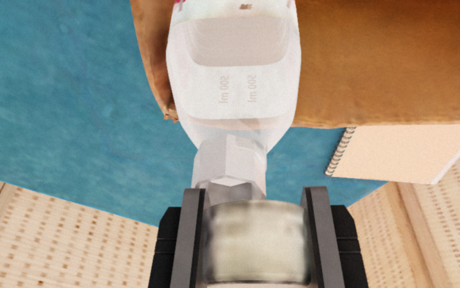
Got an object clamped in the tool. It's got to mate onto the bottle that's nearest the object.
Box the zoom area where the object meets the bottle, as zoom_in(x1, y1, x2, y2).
zoom_in(140, 68, 360, 288)
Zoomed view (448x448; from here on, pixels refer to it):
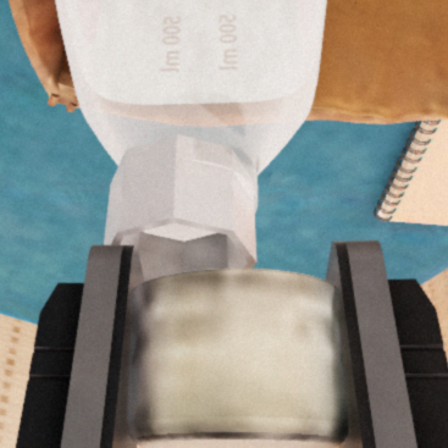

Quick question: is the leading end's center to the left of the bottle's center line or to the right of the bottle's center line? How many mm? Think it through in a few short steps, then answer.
Leading end at [233, 297], bottle at [178, 263]
Gap along the axis ≈ 10.2 mm
Pushed straight on, it lands at [232, 242]
Its miss has a component of 53.4 px to the right
Scale that way ≈ 5.99 px/mm
Offset = 53.4 / 5.99 = 8.9 mm
So: 8.9 mm right

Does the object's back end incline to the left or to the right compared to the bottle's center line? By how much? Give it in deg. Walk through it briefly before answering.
Leading end at [233, 297]
20 mm back along its center line: [236, 435]
If it were straight, that would be at [237, 426]
The difference has a component of 0.7 px to the right
At about 7.18 px/mm, that's 0.7 / 7.18 = 0.1 mm
Its back end leans asin(0.1 / 20) = 0° that way
So: 0 degrees

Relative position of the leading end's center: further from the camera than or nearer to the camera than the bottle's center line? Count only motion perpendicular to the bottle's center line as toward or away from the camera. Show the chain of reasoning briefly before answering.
Leading end at [233, 297], bottle at [178, 263]
Gap along the axis ≈ 10.2 mm
Pushed straight on, it lands at [232, 242]
Its miss has a component of 21.2 px nearer to the camera
Scale that way ≈ 3.34 px/mm
Offset = 21.2 / 3.34 = 6.3 mm
So: nearer

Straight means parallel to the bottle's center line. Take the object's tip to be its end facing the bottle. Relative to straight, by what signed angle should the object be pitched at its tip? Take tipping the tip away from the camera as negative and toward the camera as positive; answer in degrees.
-16°

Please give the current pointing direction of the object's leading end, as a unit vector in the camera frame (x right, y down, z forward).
[0.01, -0.90, 0.43]
